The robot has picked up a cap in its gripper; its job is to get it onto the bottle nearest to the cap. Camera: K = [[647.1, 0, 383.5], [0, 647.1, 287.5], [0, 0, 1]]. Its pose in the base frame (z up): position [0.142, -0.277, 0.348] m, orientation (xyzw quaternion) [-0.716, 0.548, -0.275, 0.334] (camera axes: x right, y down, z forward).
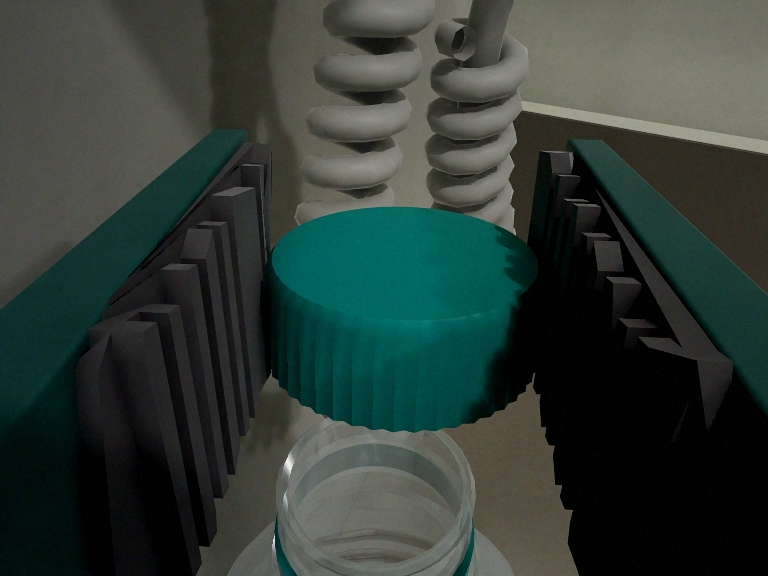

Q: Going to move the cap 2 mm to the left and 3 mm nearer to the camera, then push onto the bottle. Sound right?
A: Not yet. Swing the cap's top 11 degrees nearer to the camera, pivoting on its bottom. Then make that move, and slide it straight on.
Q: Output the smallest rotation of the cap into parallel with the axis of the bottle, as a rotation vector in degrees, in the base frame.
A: [3, -10, 0]
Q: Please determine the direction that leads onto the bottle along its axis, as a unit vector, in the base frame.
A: [0.00, 0.00, -1.00]
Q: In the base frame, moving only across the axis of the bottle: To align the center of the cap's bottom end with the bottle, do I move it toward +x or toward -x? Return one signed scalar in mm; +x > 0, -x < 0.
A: -3
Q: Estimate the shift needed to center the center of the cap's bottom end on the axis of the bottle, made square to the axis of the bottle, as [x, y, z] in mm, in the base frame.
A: [-3.1, 1.8, 0.0]
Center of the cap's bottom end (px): [400, 344]
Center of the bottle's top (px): [376, 479]
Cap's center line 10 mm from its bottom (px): [403, 269]
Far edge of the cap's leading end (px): [402, 283]
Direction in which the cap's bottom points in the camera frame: [-0.02, 0.88, 0.47]
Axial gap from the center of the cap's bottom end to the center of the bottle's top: 24 mm
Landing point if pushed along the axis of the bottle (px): [393, 464]
